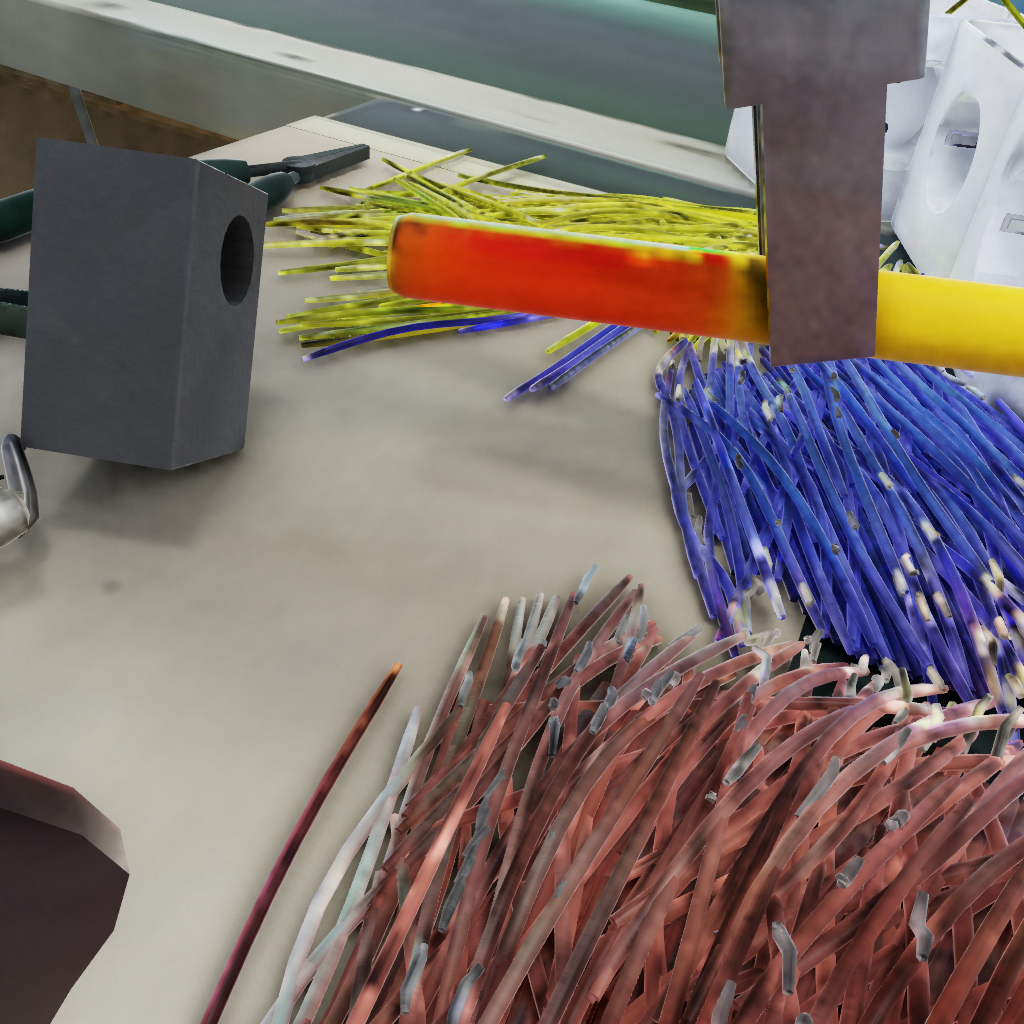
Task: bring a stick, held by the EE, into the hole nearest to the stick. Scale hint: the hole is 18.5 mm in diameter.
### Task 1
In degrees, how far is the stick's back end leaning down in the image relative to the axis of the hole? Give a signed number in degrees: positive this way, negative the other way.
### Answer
-1
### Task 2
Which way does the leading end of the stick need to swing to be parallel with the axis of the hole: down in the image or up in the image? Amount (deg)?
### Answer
Up, 1°
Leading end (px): [395, 254]
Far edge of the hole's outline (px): [253, 262]
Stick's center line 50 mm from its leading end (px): [637, 284]
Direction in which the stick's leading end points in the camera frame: [-0.99, -0.14, 0.07]
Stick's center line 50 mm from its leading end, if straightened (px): [636, 288]
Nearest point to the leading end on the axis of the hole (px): [392, 283]
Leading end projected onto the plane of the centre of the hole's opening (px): [240, 231]
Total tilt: 1°
